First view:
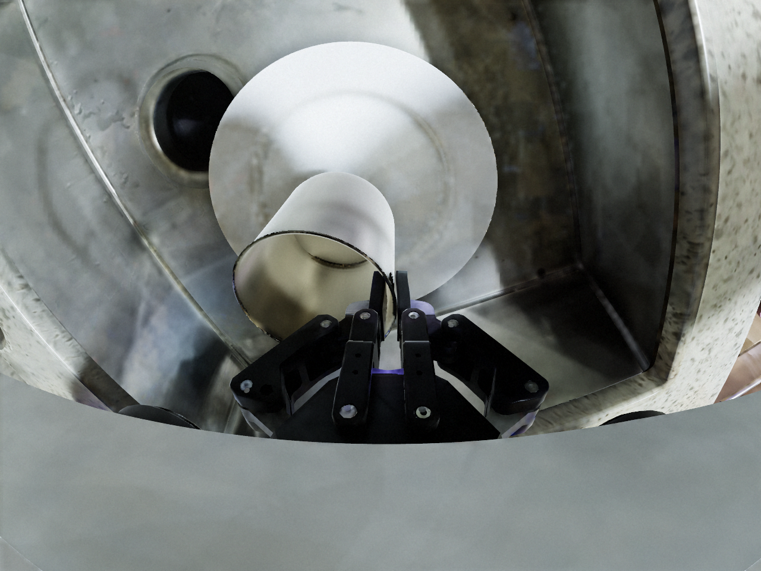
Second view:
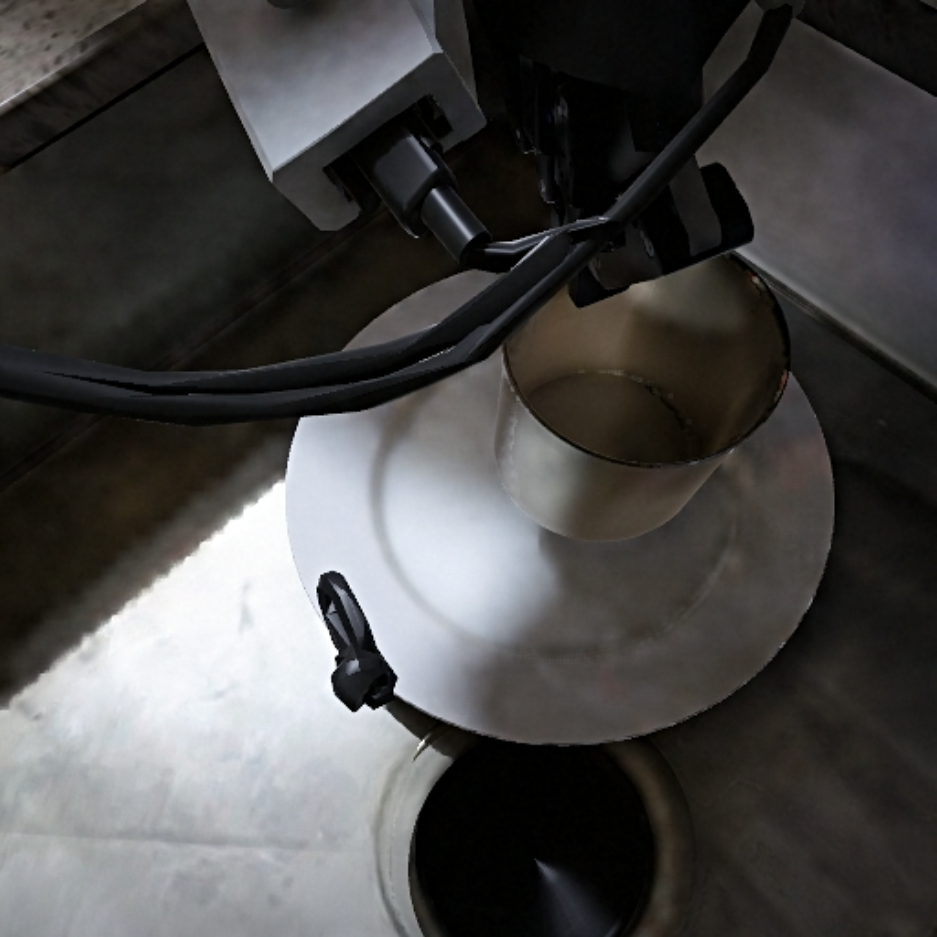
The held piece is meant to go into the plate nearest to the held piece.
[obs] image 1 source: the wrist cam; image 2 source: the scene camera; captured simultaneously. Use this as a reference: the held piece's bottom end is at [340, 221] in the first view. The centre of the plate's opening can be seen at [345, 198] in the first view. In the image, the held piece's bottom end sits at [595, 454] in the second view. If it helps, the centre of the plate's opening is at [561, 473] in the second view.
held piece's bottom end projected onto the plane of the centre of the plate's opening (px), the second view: [594, 469]
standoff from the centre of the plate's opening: 12.6 mm
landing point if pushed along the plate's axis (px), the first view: [342, 214]
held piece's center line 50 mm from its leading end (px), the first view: [329, 265]
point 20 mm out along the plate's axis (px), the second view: [562, 449]
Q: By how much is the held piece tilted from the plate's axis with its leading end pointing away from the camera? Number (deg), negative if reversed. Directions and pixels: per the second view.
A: -1
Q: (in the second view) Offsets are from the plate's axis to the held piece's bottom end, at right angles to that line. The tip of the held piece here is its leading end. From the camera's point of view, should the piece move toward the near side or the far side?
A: Toward the near side.
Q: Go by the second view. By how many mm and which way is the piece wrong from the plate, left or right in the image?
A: 13.2 mm right
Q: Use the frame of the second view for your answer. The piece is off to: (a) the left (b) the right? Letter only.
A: b
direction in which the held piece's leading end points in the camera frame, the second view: [-0.06, 0.48, 0.87]
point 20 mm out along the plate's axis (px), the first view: [343, 209]
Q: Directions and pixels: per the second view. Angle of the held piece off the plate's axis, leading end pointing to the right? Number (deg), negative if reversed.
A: -7
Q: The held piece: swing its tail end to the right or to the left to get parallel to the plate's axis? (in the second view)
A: left
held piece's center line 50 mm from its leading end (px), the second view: [619, 384]
